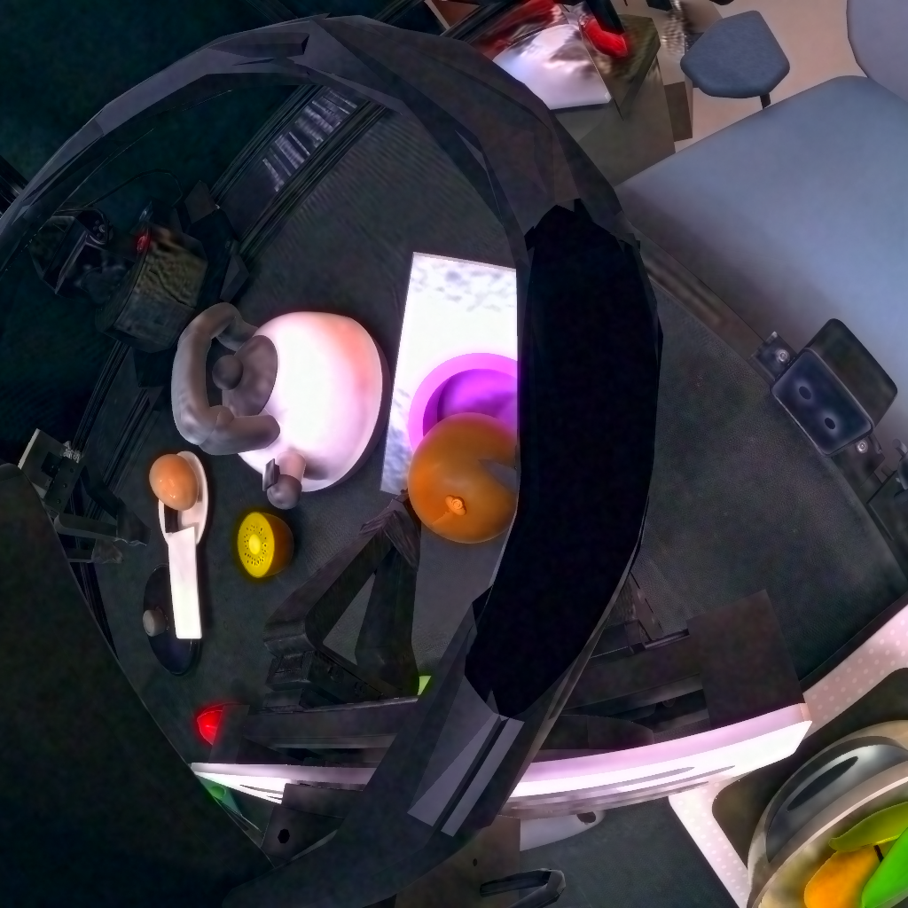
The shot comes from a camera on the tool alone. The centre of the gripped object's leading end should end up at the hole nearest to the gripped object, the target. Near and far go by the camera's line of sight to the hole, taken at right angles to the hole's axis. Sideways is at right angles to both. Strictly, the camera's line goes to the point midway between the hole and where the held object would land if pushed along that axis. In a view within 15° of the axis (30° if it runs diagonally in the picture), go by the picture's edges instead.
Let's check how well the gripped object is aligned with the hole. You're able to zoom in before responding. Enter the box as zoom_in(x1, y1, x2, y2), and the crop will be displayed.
zoom_in(370, 330, 650, 610)
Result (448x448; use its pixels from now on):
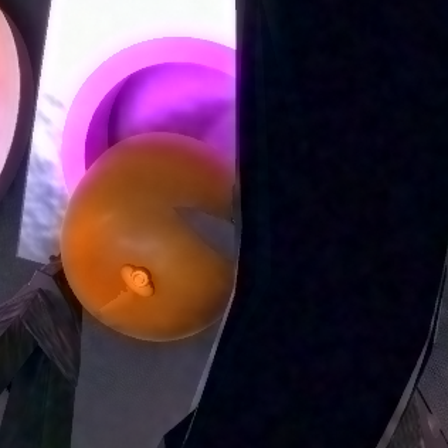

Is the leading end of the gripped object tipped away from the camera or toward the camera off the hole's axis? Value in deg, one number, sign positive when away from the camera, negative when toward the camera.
0

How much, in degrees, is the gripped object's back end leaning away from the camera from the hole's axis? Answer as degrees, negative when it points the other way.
0

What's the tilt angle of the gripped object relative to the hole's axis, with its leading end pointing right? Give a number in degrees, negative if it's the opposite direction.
0

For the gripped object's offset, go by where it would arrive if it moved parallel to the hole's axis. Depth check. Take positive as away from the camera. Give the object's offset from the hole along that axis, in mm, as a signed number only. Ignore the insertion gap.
+14.3

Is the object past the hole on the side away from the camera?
Yes
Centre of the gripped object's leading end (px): (171, 221)
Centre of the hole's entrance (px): (185, 165)
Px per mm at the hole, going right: 4.3
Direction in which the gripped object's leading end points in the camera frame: [0.25, -0.34, 0.91]
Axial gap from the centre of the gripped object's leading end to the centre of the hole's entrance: 0.4 mm
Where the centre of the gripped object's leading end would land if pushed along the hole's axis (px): (171, 221)
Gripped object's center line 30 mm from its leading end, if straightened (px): (140, 275)
